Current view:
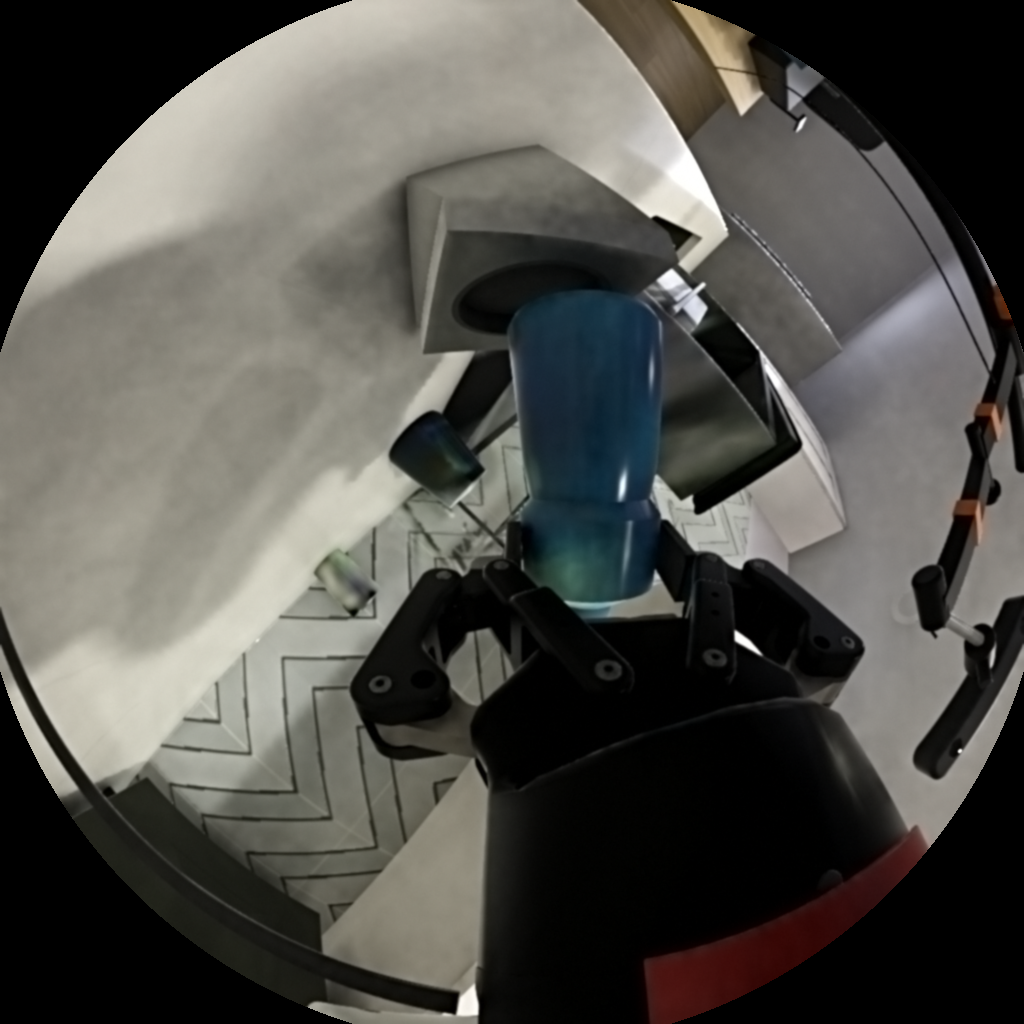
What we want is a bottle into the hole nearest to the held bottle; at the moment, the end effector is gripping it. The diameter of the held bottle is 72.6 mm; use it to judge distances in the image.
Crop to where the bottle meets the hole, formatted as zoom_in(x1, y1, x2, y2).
zoom_in(270, 50, 870, 650)
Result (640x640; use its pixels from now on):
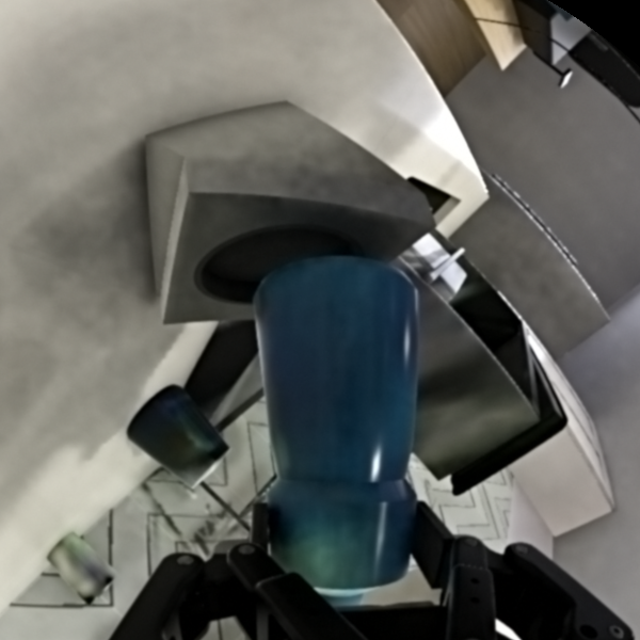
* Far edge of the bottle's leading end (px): (336, 314)
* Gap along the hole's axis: 15.9 mm
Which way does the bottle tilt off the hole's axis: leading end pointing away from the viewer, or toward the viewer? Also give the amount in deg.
Toward, 1°
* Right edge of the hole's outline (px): (358, 258)
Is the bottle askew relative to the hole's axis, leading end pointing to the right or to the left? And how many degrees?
Right, 8°
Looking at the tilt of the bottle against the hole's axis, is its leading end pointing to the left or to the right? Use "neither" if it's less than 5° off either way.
Right
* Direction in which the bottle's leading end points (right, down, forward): [-0.02, -0.99, -0.11]
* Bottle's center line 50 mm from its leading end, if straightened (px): (356, 397)
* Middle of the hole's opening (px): (280, 271)
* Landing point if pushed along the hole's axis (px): (328, 259)
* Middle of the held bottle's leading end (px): (335, 289)
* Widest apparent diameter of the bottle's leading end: 154 px
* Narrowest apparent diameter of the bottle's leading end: 59 px
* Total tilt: 8°
